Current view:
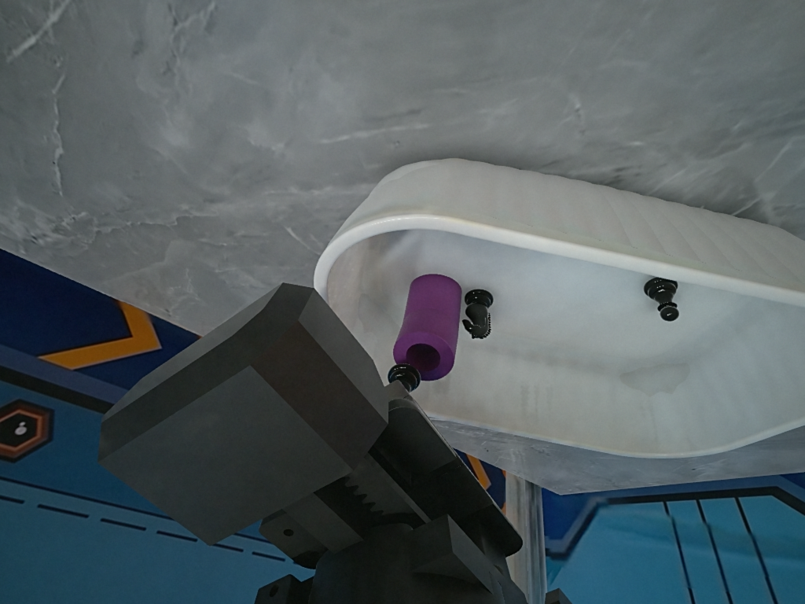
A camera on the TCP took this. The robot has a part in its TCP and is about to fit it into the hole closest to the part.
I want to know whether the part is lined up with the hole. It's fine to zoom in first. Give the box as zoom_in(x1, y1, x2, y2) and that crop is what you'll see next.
zoom_in(370, 310, 470, 410)
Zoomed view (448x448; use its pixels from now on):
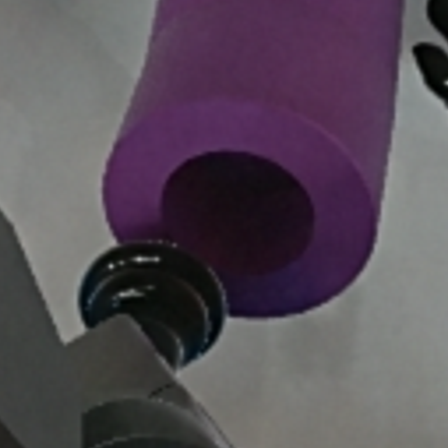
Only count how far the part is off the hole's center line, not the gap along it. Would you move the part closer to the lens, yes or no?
Yes
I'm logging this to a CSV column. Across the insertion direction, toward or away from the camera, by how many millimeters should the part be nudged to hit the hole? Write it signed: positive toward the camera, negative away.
12
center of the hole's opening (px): (237, 214)
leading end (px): (154, 296)
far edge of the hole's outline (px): (219, 271)
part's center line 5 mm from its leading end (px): (147, 322)
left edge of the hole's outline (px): (161, 191)
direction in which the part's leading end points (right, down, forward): [0.16, -0.46, 0.87]
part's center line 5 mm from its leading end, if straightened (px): (145, 323)
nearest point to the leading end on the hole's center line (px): (230, 240)
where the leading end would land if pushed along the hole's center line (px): (162, 269)
